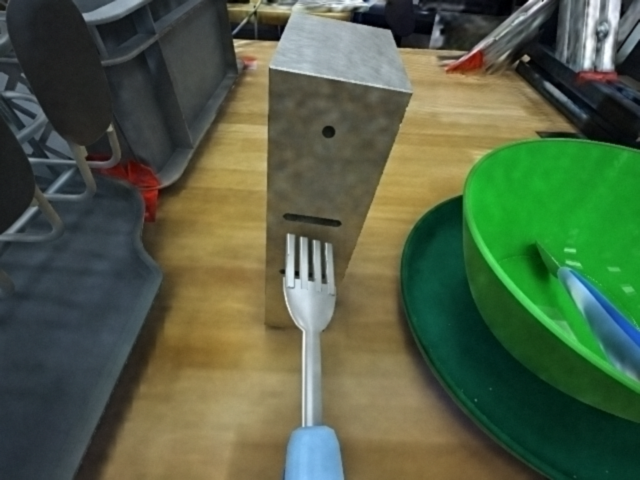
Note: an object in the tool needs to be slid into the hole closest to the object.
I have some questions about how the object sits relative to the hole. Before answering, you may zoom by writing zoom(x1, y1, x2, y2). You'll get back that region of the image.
zoom(150, 140, 490, 480)
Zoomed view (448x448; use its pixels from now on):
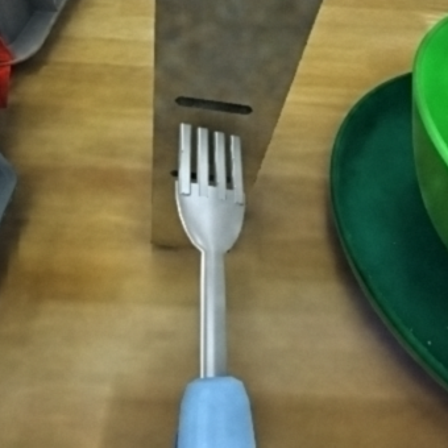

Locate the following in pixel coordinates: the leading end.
(210, 130)

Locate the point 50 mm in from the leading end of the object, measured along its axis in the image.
(213, 343)

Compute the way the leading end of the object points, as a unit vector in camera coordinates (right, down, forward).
[-0.03, -0.86, 0.52]

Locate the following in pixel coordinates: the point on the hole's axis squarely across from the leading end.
(213, 116)

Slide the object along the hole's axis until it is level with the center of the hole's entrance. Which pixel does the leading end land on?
(211, 119)

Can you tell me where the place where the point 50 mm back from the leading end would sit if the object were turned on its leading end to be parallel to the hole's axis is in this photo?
(191, 335)

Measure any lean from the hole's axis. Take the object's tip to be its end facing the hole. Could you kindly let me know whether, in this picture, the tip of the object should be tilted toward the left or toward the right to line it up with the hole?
The tip should be tilted toward the right.

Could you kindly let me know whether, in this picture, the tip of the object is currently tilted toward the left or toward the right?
The tip is tilted toward the left.

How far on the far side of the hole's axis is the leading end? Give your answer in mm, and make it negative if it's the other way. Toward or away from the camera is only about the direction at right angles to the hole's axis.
+5

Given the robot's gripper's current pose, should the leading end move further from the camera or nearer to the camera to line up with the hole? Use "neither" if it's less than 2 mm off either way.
nearer

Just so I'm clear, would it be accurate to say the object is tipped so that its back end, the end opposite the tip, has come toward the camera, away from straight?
No

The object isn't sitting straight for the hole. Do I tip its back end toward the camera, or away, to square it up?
Toward
